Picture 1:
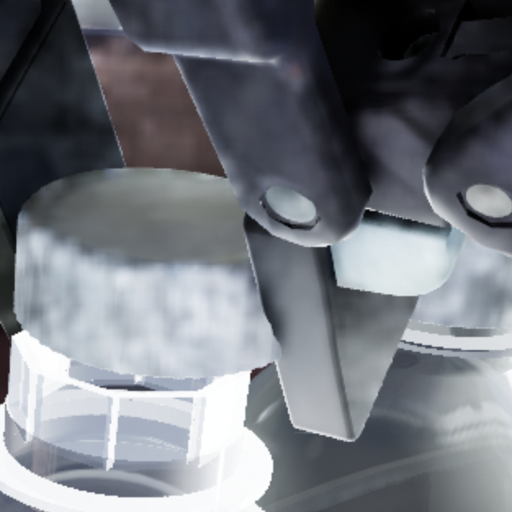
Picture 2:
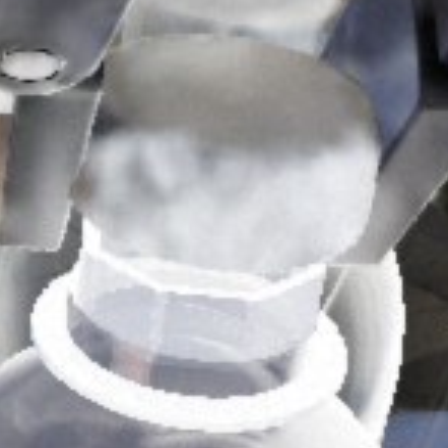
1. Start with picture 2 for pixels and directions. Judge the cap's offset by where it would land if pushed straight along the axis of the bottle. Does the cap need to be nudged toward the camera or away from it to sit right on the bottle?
Toward it
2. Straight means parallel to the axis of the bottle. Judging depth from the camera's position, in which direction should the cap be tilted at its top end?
Away from the camera's position
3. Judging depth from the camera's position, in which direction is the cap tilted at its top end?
Toward the camera's position
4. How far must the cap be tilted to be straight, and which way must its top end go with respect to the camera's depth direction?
3.3 degrees, top end away from the camera
